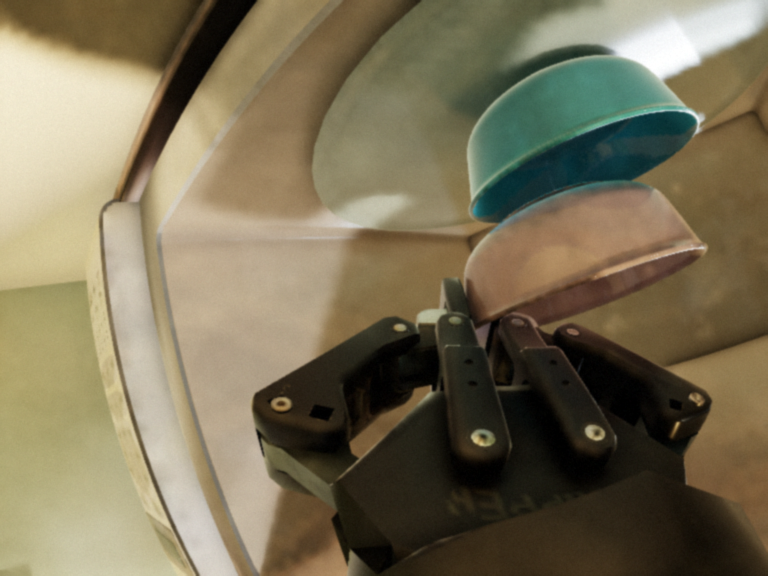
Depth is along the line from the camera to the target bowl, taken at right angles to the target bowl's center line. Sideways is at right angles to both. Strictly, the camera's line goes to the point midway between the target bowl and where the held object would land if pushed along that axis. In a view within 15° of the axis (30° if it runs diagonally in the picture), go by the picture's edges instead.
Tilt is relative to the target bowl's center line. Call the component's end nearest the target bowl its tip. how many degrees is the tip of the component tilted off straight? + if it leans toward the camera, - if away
-9°
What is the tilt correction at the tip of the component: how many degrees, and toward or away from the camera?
9° toward the camera
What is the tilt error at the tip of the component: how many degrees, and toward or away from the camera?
9° away from the camera
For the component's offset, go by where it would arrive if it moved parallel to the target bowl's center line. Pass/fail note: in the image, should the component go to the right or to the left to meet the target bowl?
To the right
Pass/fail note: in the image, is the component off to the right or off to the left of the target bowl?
Off to the left
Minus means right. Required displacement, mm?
-21.3 mm
